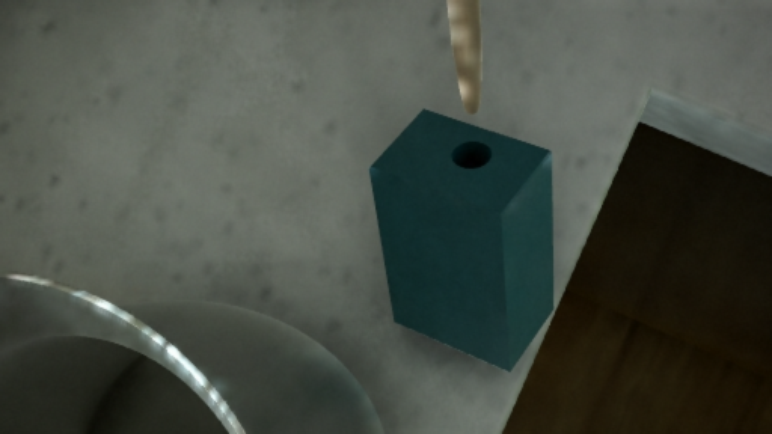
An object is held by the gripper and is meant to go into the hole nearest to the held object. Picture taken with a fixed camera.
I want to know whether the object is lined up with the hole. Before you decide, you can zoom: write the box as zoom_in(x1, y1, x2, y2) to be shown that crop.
zoom_in(370, 0, 640, 270)
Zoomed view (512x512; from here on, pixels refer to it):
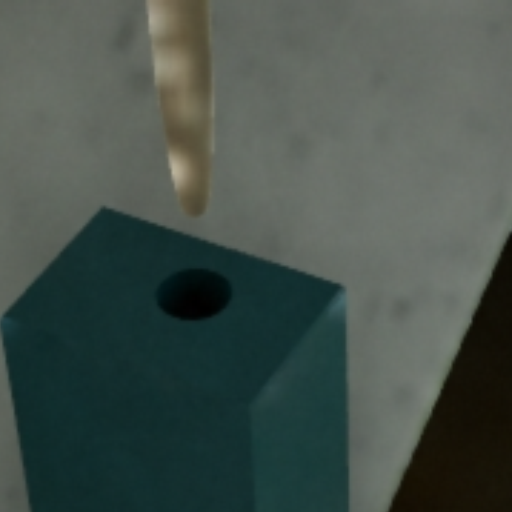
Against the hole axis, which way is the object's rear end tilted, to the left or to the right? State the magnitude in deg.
0°
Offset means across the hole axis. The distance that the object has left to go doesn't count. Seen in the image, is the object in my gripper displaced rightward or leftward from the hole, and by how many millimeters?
Rightward, 1 mm
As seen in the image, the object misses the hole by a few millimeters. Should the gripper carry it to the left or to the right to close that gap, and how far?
To the left, 1 mm
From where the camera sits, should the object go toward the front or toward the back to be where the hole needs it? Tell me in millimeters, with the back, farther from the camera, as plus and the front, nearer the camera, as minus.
+9 mm
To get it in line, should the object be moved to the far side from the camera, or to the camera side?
To the far side from the camera, 9 mm.
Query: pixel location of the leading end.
(195, 212)
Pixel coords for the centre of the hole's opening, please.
(194, 294)
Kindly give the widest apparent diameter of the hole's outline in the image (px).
78 px
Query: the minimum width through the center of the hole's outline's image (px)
51 px
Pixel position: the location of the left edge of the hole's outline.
(155, 297)
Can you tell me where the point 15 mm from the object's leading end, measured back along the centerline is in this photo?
(184, 82)
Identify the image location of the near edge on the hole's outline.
(195, 320)
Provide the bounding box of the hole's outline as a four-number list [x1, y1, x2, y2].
[155, 268, 232, 320]
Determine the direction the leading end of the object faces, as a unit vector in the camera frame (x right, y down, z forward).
[0.12, 0.72, 0.69]
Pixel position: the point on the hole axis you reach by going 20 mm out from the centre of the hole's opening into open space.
(181, 140)
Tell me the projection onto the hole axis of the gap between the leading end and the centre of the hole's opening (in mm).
18 mm
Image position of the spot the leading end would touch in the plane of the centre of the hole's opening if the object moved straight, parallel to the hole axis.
(205, 349)
